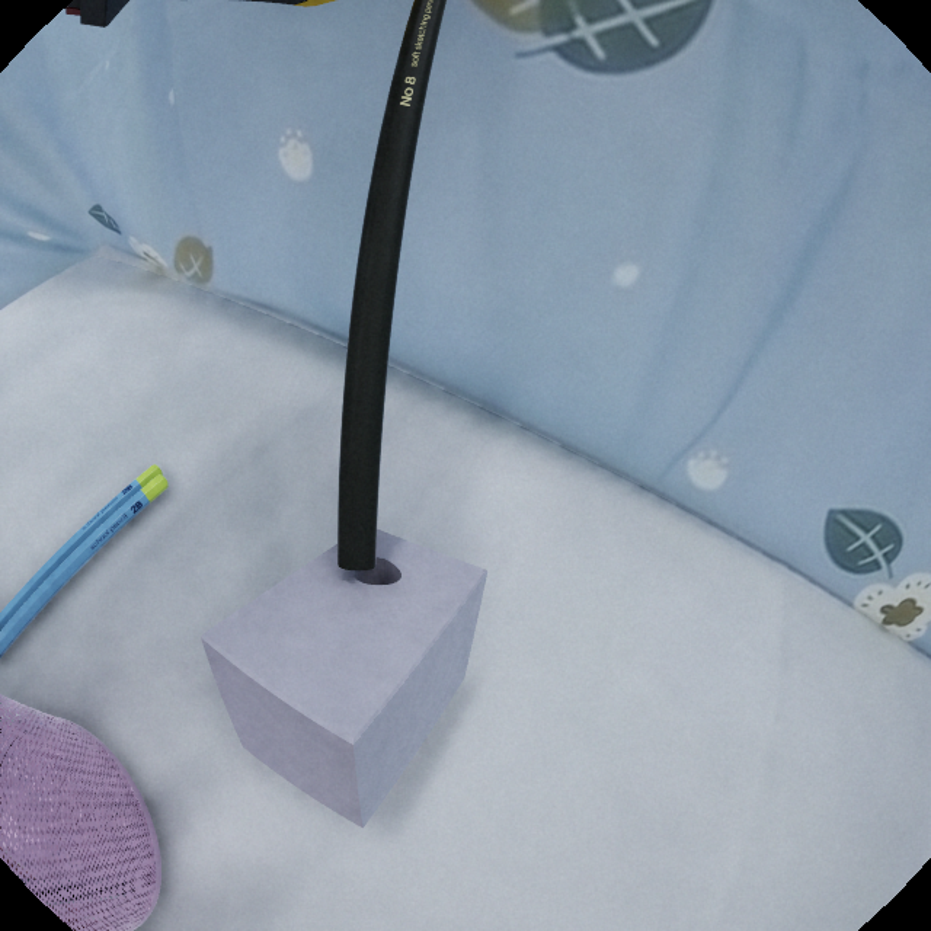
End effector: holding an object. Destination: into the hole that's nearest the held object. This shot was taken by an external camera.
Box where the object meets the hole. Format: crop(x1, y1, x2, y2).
crop(190, 390, 440, 640)
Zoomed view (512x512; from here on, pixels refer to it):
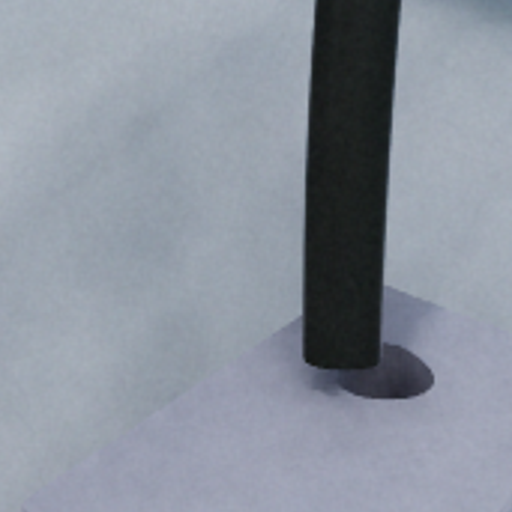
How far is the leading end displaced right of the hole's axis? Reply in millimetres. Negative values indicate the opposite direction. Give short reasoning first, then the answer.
Leading end at [341, 354], hole at [384, 372]
Gap along the axis ≈ 3.3 mm
Pushed straight in, it lands at [341, 383]
Its miss has a component of 42.8 px left
Scale that way ≈ 10.52 px/mm
Offset = 42.8 / 10.52 = 4.1 mm
Answer: -4.1
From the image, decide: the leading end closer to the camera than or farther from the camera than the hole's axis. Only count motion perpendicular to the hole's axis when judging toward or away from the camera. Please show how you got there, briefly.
Leading end at [341, 354], hole at [384, 372]
Gap along the axis ≈ 3.3 mm
Pushed straight in, it lands at [341, 383]
Its miss has a component of 12.9 px closer to the camera
Scale that way ≈ 6.23 px/mm
Offset = 12.9 / 6.23 = 2.1 mm
Answer: Closer
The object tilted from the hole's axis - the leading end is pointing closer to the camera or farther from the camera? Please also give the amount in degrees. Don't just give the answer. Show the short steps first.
Leading end at [341, 354]
20 mm back along its center line: [348, 140]
If it were straight, that would be at [348, 152]
The difference has a component of 15.6 px farther from the camera
At about 4.41 px/mm, that's 15.6 / 4.41 = 3.5 mm
Its back end leans asin(3.5 / 20) = 10° that way, so its leading end points closer to the camera
Answer: Closer, 10°
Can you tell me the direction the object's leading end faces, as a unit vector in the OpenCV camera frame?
[-0.10, 0.98, 0.19]
